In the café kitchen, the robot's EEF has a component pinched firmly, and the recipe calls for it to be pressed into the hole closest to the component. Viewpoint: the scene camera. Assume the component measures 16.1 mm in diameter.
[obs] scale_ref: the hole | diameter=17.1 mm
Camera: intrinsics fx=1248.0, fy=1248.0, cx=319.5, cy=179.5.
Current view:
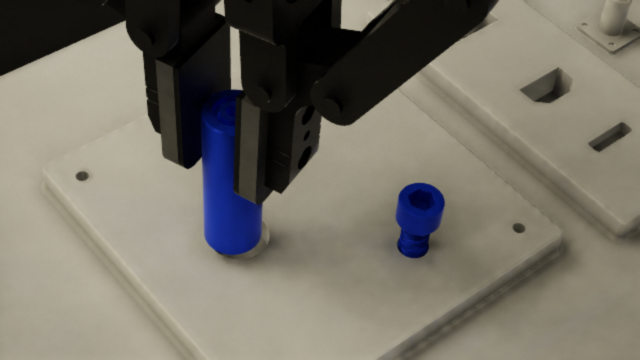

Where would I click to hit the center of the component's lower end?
x=232, y=232
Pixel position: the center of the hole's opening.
x=238, y=234
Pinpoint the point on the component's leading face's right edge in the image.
x=261, y=233
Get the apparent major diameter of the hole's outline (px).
61
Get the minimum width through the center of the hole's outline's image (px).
47
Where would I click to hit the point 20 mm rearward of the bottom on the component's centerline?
x=232, y=186
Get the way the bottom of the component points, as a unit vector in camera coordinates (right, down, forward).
[-0.05, 0.65, 0.76]
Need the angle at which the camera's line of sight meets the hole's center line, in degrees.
39.4
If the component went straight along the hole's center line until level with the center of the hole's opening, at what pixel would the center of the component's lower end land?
x=232, y=241
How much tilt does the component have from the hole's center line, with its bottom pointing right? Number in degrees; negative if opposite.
0.7
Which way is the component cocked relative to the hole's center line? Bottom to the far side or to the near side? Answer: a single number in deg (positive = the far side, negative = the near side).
1.2
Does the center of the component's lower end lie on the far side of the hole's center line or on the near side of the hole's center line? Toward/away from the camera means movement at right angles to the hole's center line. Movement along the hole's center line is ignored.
near side
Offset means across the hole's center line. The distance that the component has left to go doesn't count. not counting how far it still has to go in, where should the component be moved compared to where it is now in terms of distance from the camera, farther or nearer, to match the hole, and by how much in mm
farther, 2.5 mm
